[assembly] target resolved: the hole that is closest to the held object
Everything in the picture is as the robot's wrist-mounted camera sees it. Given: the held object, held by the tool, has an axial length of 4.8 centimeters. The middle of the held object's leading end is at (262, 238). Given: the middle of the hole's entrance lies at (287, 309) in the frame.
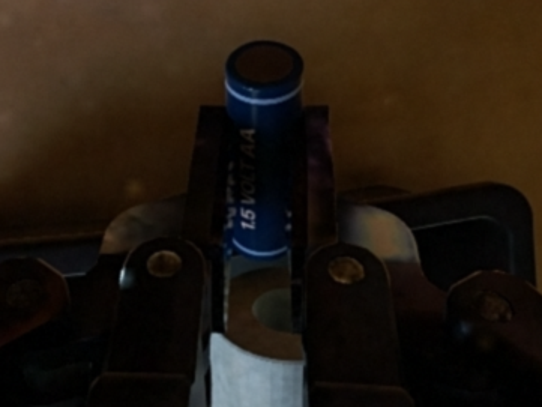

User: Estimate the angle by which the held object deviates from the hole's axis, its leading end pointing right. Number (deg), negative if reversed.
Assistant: 1

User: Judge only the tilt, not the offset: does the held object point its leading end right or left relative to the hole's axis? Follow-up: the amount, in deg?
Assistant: 1° right

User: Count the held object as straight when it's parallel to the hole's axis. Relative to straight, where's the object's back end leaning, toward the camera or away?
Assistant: It's leaning toward the camera.

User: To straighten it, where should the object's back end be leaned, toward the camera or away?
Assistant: It should be leaned away from the camera.

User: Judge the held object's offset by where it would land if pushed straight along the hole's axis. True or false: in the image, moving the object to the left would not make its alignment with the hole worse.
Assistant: False

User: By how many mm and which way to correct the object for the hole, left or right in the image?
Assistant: 6 mm right

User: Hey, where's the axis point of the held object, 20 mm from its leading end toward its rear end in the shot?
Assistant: (262, 171)

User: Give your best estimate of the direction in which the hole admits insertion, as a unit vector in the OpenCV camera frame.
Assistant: [0.01, 0.96, 0.27]

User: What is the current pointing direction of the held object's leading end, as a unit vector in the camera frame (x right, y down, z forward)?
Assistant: [0.05, 0.81, 0.58]

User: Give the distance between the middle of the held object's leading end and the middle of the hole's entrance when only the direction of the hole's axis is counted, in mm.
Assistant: 17

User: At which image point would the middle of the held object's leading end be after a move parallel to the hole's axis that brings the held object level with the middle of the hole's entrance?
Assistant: (261, 308)
